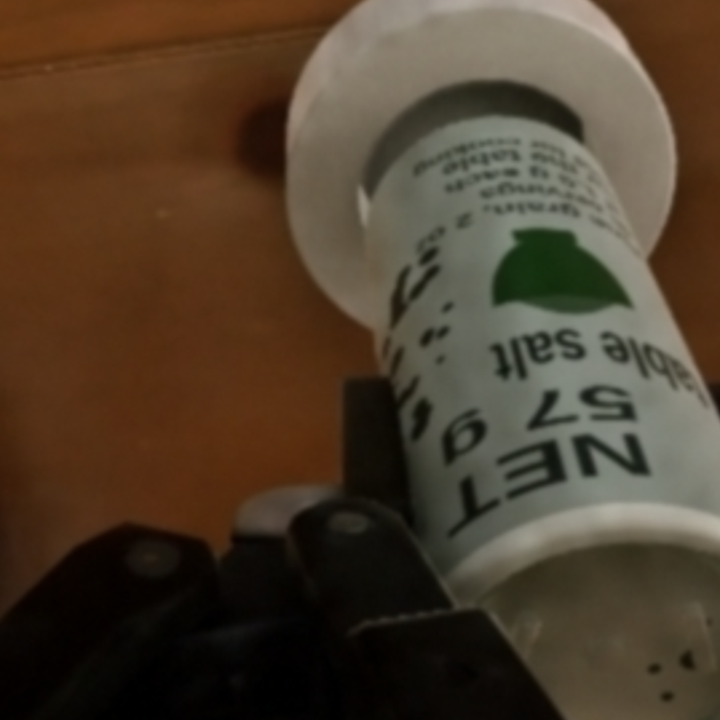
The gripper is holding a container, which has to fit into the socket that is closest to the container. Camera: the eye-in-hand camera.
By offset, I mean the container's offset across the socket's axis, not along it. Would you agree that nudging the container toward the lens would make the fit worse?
Yes

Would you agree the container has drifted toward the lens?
Yes

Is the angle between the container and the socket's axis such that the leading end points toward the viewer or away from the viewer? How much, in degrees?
away, 0.4°

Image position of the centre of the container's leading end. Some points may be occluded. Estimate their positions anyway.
[489, 228]

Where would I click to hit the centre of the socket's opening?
[481, 193]

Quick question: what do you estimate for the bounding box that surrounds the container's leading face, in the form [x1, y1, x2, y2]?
[365, 113, 612, 332]

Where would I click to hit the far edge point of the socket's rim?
[507, 292]

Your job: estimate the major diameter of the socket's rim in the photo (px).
246 px

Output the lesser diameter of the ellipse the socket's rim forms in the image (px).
214 px

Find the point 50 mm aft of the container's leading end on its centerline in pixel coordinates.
[536, 410]

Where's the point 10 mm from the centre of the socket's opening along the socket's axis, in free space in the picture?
[488, 220]

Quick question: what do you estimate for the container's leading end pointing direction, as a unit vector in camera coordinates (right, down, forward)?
[-0.03, -0.53, 0.85]

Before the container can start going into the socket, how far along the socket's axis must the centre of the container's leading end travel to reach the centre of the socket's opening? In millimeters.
15.8 mm

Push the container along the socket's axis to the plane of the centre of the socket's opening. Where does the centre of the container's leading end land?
[477, 185]
